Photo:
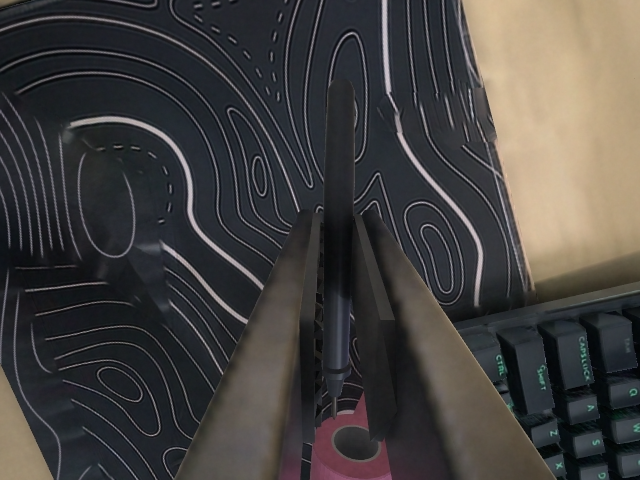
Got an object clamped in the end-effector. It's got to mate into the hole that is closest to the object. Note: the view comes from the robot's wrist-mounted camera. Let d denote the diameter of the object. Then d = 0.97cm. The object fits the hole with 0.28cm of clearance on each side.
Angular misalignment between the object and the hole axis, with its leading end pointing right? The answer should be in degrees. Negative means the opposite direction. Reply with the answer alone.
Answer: 3

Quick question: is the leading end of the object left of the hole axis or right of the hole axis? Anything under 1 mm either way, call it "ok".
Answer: Left

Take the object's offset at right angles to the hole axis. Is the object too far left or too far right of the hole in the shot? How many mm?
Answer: Left, 8 mm

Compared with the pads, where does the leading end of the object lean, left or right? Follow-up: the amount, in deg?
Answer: 0 deg

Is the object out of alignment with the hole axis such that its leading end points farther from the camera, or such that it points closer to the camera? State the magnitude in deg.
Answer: 6 deg farther

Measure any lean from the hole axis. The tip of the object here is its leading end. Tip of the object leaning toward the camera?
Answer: No

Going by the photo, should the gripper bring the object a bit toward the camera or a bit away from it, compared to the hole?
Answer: A bit away from the camera, 9 mm.
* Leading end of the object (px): (334,420)
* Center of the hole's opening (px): (356,442)
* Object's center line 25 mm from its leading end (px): (335,349)
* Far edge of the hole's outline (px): (356,426)
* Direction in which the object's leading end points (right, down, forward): [-0.01, 0.98, 0.21]
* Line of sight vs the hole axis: 52 deg
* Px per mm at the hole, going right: 2.9
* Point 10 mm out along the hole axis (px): (358,415)
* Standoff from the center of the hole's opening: 13 mm
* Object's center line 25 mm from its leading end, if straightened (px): (339,346)
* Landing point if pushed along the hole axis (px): (331,458)
